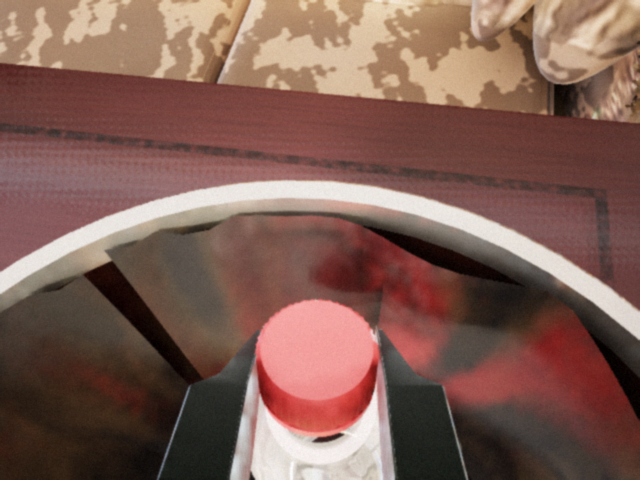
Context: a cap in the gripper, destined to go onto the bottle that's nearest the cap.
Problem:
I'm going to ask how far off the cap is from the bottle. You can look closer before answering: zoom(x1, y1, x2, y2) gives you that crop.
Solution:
zoom(200, 230, 450, 480)
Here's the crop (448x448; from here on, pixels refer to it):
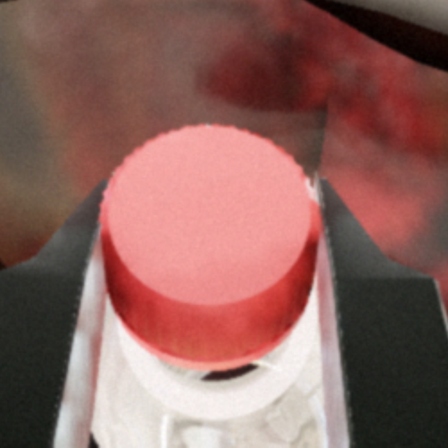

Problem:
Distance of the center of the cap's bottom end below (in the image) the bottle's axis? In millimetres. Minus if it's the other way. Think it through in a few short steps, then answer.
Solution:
Lower end at (209, 269), bottle at (216, 310)
Gap along the axis ≈ 16.8 mm
Pushed straight on, it lands at (215, 296)
Its miss has a component of 13.9 px up in the image
Scale that way ≈ 6.24 px/mm
Offset = 13.9 / 6.24 = 2.2 mm
Answer: -2.2

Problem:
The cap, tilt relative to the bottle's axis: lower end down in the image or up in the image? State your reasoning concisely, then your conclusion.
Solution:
Lower end at (209, 269)
10 mm back along its center line: (209, 236)
If it were straight, that would be at (205, 250)
The difference has a component of 14.1 px up in the image
At about 7.03 px/mm, that's 14.1 / 7.03 = 2.0 mm
Its top leans asin(2.0 / 10) = 12° that way, so its lower end points down in the image
Answer: Down

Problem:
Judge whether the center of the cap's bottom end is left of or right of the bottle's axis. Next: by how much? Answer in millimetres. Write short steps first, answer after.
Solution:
Lower end at (209, 269), bottle at (216, 310)
Gap along the axis ≈ 16.8 mm
Pushed straight on, it lands at (215, 296)
Its miss has a component of 1.1 px left
Scale that way ≈ 6.14 px/mm
Offset = 1.1 / 6.14 = 0.2 mm
Answer: 0.2 mm left

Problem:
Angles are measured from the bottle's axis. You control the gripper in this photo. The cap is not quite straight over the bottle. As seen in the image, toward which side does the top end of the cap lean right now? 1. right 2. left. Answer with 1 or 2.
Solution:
1

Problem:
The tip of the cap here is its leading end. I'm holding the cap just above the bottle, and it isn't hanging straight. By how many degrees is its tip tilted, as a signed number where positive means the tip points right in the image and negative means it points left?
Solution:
-3°
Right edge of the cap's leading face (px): (312, 270)
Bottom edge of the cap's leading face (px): (209, 371)
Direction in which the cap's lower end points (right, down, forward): [0.00, 0.65, 0.76]
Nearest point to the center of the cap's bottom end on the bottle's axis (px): (210, 284)
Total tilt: 12 degrees
